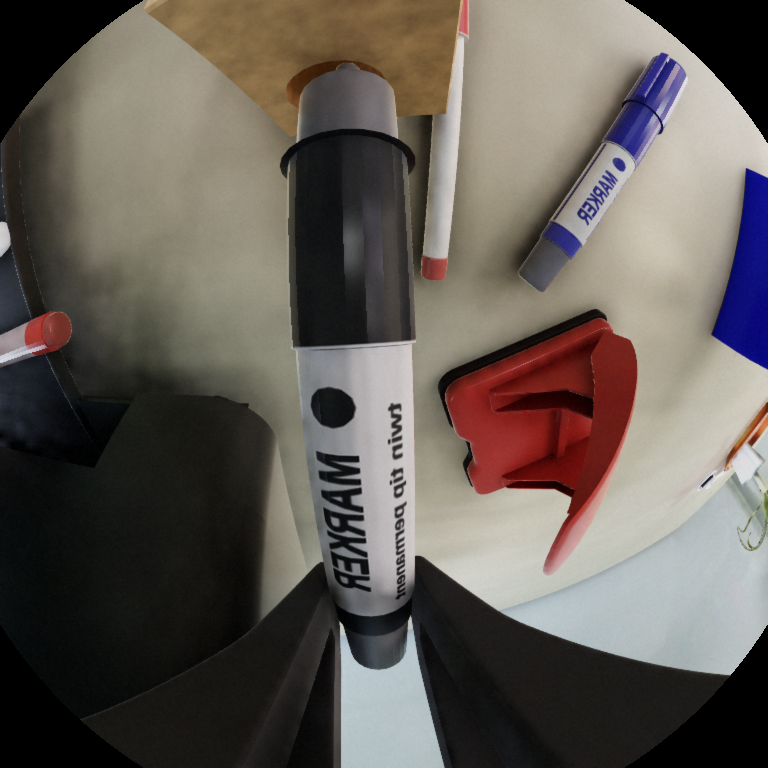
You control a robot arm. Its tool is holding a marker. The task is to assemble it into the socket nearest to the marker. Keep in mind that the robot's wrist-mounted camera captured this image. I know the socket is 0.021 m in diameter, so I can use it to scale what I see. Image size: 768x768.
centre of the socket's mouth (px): (336, 89)
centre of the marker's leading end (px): (347, 66)
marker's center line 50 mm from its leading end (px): (353, 337)
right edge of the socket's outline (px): (386, 86)
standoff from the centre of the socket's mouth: 2.5 mm
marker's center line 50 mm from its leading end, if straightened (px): (372, 332)
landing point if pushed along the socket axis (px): (346, 57)

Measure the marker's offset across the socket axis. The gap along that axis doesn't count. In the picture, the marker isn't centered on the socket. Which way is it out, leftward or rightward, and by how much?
Rightward, 2.5 mm

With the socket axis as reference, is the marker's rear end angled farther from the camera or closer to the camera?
closer

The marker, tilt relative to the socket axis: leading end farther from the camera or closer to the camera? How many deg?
farther, 7.6°

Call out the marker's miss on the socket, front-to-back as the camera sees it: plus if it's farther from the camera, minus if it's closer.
-11.2 mm

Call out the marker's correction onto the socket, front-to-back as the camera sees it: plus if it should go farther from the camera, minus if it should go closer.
+11.2 mm
